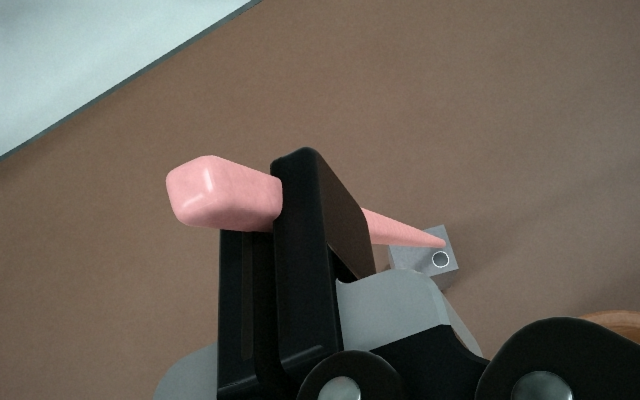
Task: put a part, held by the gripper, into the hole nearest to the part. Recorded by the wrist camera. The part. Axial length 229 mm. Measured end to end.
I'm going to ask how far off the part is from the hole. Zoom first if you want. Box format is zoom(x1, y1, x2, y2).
zoom(380, 180, 480, 280)
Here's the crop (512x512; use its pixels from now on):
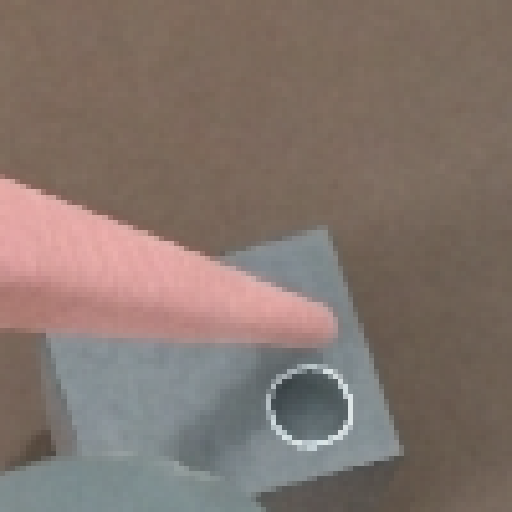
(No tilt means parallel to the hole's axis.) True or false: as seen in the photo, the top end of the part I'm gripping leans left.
True
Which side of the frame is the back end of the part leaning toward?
Left
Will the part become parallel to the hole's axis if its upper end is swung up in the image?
Yes
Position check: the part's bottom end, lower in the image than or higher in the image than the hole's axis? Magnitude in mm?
Higher, 7.2 mm
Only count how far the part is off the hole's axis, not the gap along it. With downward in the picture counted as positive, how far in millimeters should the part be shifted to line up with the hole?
+7.2 mm
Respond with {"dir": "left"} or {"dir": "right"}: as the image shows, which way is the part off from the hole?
{"dir": "right"}
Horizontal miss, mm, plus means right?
1.1 mm
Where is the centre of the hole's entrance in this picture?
(310, 406)
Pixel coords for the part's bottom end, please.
(318, 326)
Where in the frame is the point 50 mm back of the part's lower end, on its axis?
(240, 309)
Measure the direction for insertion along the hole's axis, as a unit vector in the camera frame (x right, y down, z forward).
[0.14, 0.31, 0.94]
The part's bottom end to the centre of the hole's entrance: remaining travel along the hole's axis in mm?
Unclear from nearly end-on: about 0 to 26 mm. A side view would help.
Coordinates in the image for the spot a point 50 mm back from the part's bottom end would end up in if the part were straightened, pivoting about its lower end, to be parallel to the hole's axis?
(358, 181)
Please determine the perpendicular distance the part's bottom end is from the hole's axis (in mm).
7.3 mm
